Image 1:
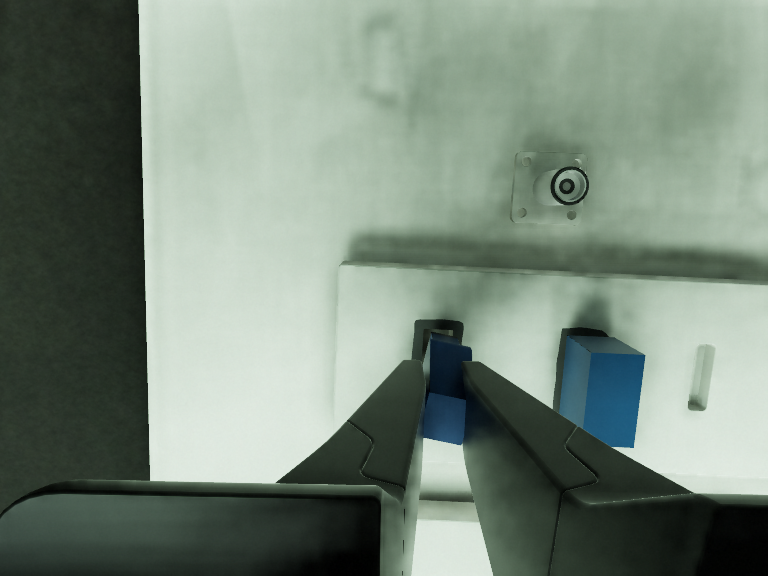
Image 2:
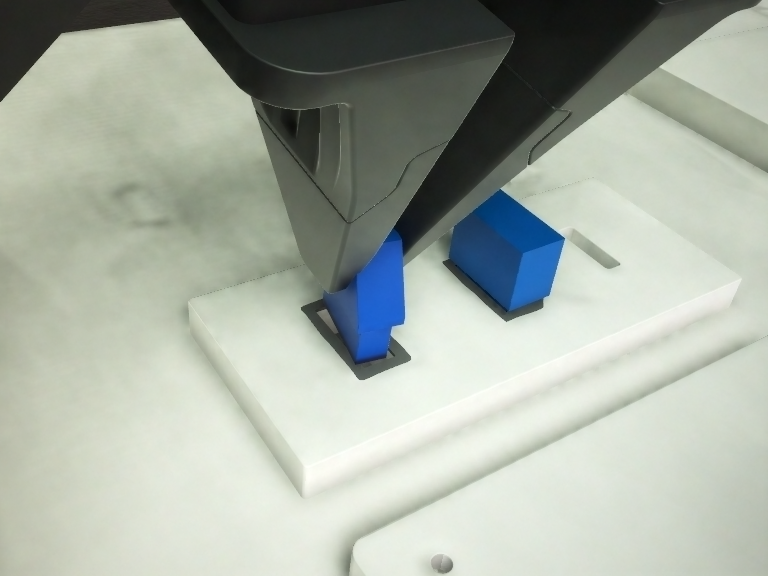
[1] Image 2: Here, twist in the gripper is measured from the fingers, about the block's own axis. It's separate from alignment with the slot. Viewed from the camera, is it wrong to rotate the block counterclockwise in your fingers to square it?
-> No
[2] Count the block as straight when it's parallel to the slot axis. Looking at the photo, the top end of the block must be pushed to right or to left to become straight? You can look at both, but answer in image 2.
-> left
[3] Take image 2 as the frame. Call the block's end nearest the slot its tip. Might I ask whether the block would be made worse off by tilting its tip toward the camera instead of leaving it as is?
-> No
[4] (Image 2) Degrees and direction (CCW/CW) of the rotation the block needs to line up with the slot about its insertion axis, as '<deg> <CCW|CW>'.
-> 9.5 CCW
